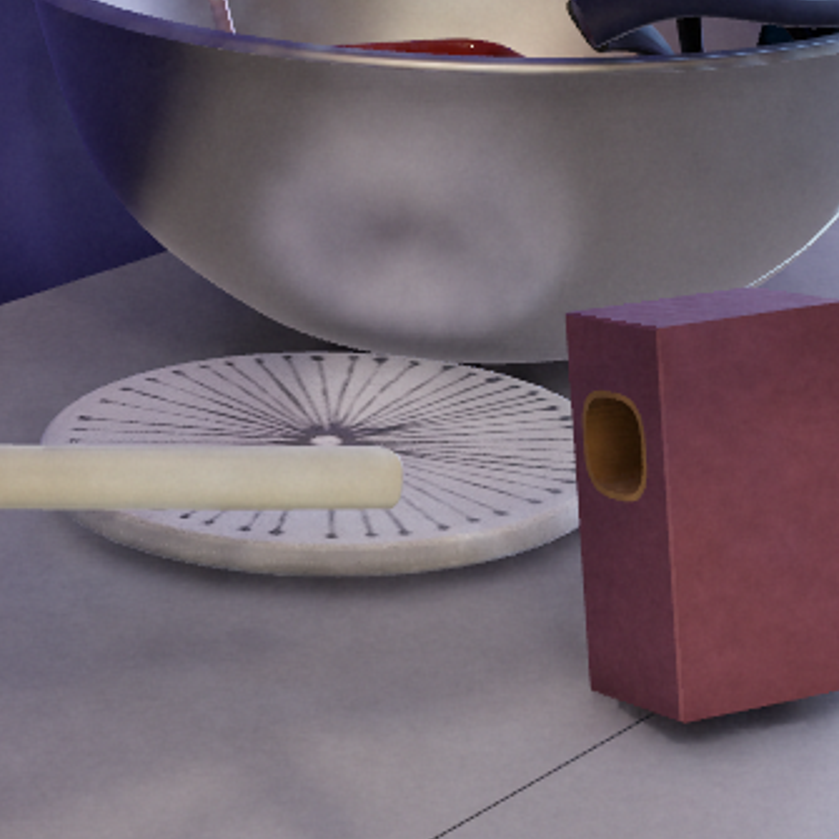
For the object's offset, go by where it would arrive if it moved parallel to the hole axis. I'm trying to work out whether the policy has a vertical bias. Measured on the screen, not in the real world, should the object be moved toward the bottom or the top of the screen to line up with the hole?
Bottom
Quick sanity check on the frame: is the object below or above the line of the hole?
Above
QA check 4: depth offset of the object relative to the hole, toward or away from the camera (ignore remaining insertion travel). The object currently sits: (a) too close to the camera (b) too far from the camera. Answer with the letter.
a
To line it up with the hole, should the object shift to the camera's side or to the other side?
the other side
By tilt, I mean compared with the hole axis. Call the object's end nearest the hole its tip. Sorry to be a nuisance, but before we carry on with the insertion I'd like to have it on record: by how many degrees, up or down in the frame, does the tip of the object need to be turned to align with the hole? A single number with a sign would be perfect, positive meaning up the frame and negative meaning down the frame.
+7°
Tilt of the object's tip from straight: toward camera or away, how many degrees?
Away, 2°
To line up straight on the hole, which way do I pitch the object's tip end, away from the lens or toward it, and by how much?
Toward the lens, 2°
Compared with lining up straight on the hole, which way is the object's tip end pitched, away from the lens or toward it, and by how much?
Away from the lens, 2°
